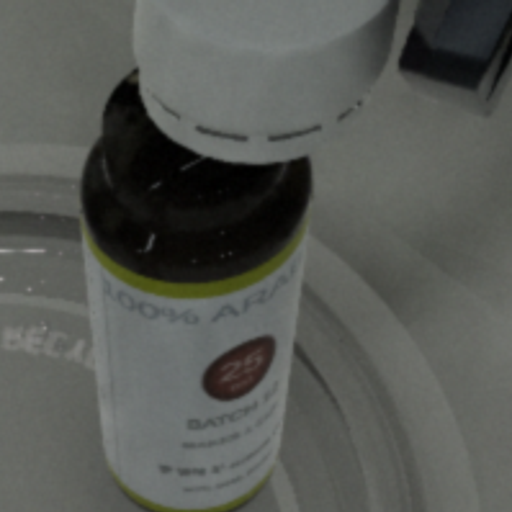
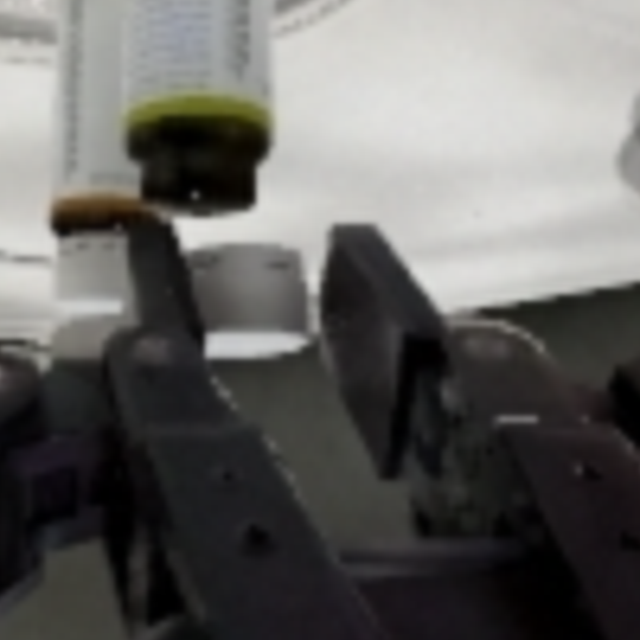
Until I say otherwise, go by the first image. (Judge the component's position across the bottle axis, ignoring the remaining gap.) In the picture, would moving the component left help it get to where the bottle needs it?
Yes
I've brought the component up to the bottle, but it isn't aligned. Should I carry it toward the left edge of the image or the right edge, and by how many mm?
The left edge, 5 mm
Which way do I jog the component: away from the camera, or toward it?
away
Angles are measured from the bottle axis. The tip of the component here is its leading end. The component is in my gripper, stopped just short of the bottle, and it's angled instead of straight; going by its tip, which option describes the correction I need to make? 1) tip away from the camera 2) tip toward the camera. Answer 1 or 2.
1
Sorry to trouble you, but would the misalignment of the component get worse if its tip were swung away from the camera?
No
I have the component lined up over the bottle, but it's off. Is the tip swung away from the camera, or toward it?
Toward the camera.
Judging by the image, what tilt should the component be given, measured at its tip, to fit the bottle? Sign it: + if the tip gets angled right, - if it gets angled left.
3°
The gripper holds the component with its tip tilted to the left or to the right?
The tip is tilted to the left.
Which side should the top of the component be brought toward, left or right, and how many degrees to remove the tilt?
Left, 3°
